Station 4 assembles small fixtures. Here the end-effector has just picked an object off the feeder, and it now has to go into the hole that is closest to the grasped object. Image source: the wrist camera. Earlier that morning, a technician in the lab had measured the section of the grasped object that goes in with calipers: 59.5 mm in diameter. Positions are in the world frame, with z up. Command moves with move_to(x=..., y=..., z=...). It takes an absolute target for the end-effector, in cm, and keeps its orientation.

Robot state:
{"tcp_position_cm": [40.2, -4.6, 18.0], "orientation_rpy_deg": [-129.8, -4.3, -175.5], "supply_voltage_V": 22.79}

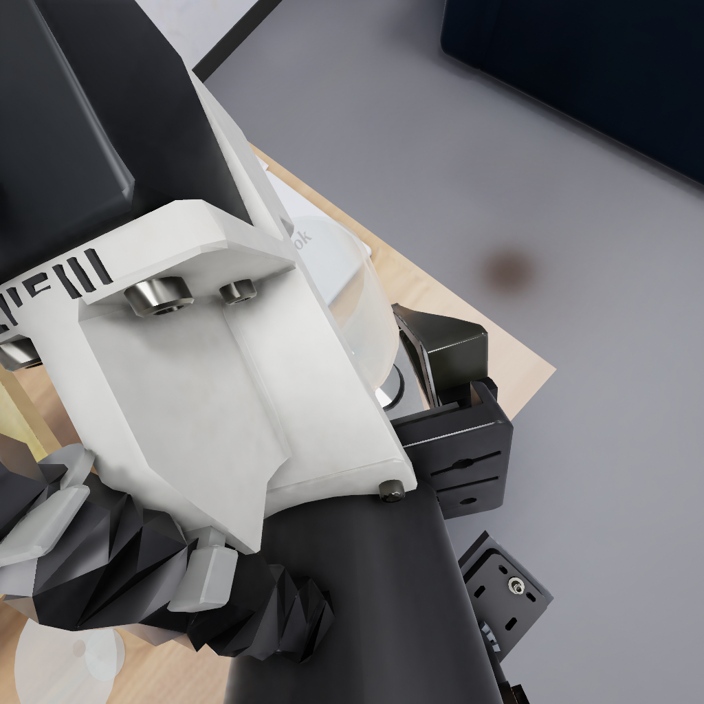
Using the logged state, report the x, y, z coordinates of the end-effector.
[40.2, -4.6, 18.0]

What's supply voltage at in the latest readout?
22.79 V

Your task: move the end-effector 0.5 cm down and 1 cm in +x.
move_to(x=41.2, y=-4.6, z=17.5)
